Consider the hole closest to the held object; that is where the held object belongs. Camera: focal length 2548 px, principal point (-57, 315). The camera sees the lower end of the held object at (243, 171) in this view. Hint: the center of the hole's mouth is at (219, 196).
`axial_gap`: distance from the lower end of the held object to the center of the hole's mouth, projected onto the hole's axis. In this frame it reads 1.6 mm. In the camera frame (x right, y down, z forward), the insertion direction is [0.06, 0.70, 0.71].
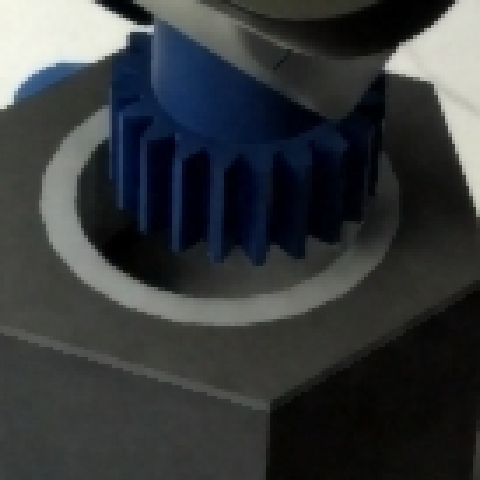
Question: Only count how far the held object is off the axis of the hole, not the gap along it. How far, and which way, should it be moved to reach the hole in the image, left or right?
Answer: 2 mm left
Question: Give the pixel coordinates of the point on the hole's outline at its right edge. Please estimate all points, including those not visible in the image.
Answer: (366, 200)
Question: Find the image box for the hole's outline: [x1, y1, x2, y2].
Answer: [75, 101, 365, 299]
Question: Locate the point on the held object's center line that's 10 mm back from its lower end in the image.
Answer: (248, 81)
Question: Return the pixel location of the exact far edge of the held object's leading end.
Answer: (245, 83)
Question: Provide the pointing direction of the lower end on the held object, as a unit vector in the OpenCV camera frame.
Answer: [0.04, 0.69, 0.72]
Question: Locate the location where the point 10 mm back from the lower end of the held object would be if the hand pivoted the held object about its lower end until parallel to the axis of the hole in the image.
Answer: (246, 81)
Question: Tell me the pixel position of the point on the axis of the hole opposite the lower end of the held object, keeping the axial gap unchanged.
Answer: (219, 182)
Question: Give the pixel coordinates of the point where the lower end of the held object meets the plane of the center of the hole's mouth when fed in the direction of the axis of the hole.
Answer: (242, 186)
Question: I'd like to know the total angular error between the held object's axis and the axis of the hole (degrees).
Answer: 1
